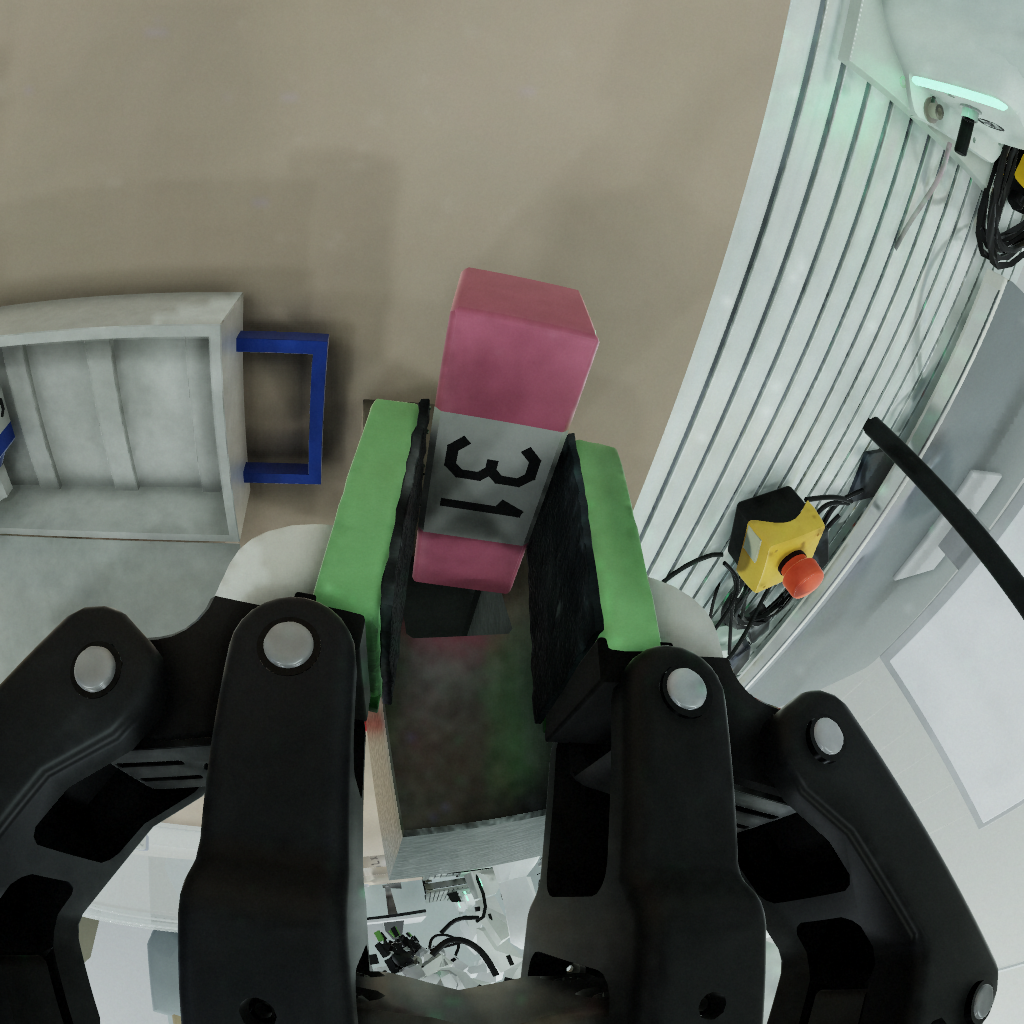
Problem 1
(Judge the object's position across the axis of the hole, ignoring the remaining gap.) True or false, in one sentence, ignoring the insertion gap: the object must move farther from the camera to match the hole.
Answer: False, it must not move farther from the camera.

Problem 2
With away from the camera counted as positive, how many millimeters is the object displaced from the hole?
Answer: 8.7 mm

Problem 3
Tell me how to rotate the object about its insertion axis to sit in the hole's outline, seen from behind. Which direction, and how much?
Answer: Counterclockwise, 13 degrees

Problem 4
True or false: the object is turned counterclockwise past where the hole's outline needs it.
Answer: False

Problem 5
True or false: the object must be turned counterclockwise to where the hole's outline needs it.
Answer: True

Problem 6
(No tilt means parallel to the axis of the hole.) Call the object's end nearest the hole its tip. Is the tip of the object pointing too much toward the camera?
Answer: No
